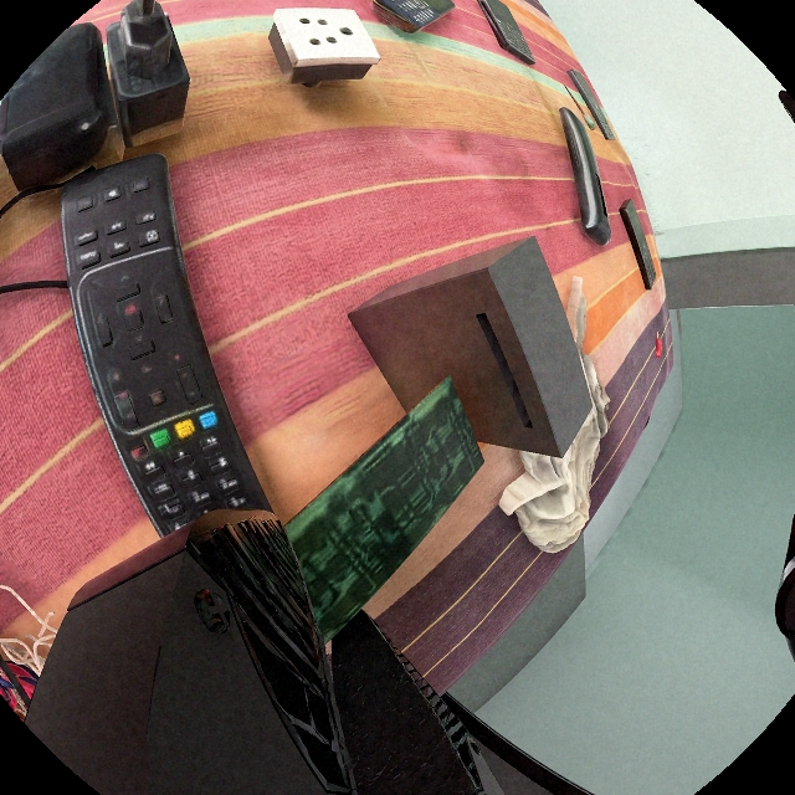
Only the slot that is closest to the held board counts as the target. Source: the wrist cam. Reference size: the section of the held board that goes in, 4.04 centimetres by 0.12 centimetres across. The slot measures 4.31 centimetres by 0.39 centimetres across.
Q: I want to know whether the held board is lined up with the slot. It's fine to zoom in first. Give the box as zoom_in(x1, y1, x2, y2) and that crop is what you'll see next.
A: zoom_in(200, 310, 600, 710)
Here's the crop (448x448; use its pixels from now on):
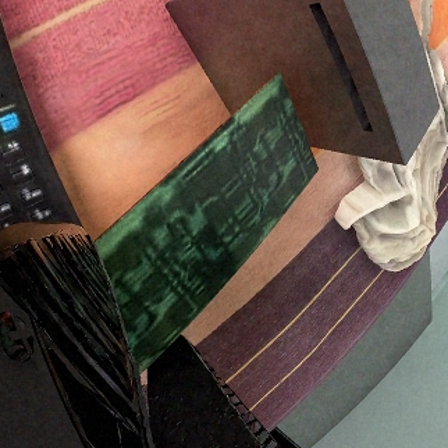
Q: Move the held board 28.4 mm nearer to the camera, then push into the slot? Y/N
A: No. Swing the held board's tail end 8 degrees further from the camera, pivoting on its leading end. Then make that move, and push it straight in.
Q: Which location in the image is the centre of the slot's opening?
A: [344, 72]
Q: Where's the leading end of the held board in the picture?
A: [300, 124]
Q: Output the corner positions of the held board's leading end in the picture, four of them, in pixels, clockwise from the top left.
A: [277, 71], [280, 71], [319, 169], [316, 169]
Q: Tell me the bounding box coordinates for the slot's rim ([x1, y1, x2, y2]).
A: [308, 2, 373, 132]
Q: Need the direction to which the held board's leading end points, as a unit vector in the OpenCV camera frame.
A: [0.63, -0.55, 0.54]
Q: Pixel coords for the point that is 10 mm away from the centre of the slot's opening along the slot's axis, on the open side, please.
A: [325, 94]
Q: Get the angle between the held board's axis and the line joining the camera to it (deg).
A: 52
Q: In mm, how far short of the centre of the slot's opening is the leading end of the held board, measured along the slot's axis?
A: 5.4 mm
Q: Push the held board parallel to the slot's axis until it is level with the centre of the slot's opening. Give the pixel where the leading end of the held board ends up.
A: [309, 113]
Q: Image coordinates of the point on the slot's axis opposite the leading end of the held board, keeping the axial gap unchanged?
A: [334, 84]
